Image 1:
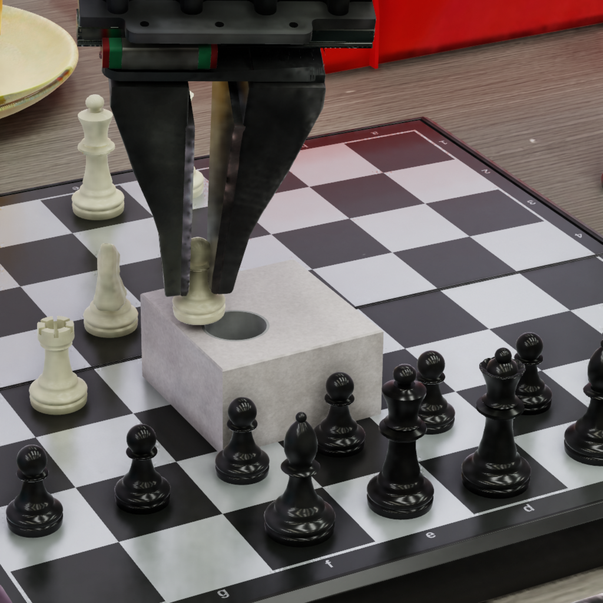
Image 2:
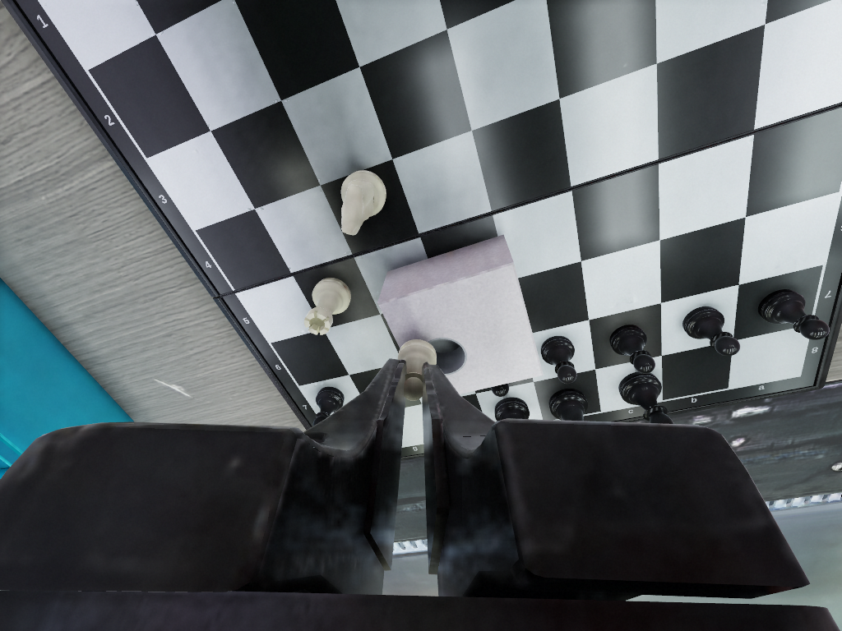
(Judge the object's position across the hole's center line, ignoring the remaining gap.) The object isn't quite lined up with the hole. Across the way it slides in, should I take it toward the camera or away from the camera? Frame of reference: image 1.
toward
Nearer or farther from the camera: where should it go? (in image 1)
nearer
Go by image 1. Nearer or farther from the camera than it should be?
farther
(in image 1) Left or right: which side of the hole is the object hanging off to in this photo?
left
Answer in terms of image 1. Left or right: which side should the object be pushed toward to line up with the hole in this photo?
right
